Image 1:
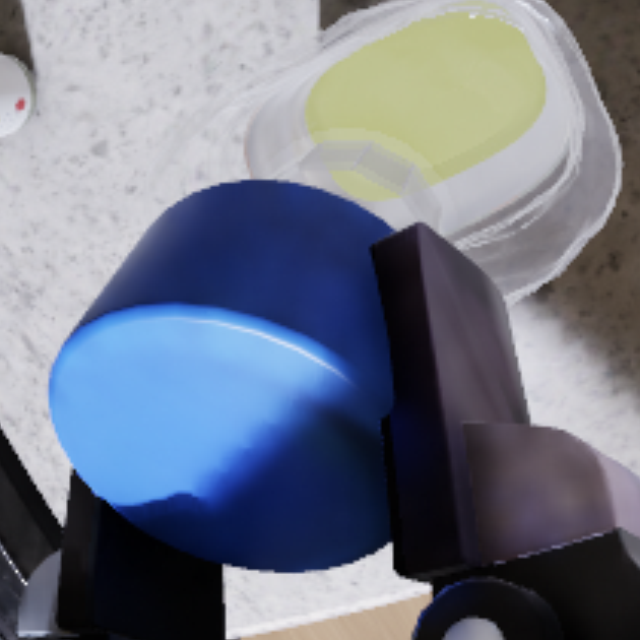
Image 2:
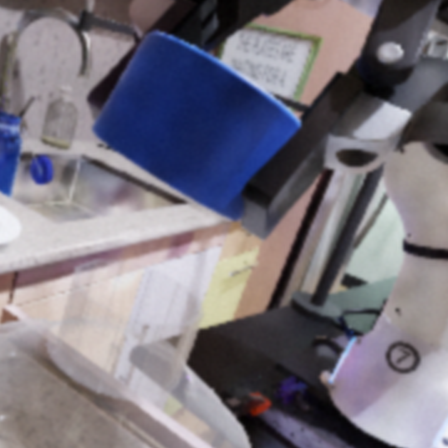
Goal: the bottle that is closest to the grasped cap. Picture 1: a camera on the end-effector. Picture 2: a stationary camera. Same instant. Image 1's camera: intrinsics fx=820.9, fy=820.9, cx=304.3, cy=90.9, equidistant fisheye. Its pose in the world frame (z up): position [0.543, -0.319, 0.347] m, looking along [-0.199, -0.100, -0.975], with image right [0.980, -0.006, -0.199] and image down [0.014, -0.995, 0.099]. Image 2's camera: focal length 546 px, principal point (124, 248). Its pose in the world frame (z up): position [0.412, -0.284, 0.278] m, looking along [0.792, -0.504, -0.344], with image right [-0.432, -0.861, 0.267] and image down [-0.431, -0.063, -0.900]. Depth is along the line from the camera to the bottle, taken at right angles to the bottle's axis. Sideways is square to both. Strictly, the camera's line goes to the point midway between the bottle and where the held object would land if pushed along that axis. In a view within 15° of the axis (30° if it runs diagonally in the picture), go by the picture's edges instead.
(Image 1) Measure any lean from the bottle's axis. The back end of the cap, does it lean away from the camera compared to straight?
Yes

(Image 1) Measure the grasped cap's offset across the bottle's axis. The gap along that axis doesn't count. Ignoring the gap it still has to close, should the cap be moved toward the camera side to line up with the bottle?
No
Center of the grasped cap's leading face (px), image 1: (285, 317)
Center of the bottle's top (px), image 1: (331, 267)
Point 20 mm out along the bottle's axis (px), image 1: (307, 309)
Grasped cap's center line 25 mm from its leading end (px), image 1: (229, 456)
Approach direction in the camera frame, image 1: [0.20, -0.10, 0.97]
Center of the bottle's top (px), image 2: (138, 290)
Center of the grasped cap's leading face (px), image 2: (164, 176)
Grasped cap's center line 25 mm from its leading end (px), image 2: (221, 84)
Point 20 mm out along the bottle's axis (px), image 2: (160, 221)
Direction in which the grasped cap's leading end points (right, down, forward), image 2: [-0.52, 0.83, 0.21]
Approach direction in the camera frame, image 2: [-0.27, 0.90, 0.34]
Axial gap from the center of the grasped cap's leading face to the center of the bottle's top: 31.7 mm
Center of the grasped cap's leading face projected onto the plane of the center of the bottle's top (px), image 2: (129, 290)
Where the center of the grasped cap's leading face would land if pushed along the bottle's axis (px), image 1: (327, 248)

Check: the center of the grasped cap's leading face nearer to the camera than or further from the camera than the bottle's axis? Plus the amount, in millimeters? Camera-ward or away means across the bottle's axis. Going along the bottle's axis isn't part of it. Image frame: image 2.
Nearer, 2.3 mm

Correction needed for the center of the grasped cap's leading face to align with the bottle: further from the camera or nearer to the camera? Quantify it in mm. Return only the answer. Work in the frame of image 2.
Further, 2.3 mm

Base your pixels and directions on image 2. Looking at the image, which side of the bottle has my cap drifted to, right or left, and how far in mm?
Left, 2.4 mm

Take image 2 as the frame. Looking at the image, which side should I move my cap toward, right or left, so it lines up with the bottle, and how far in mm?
Right, 2.4 mm
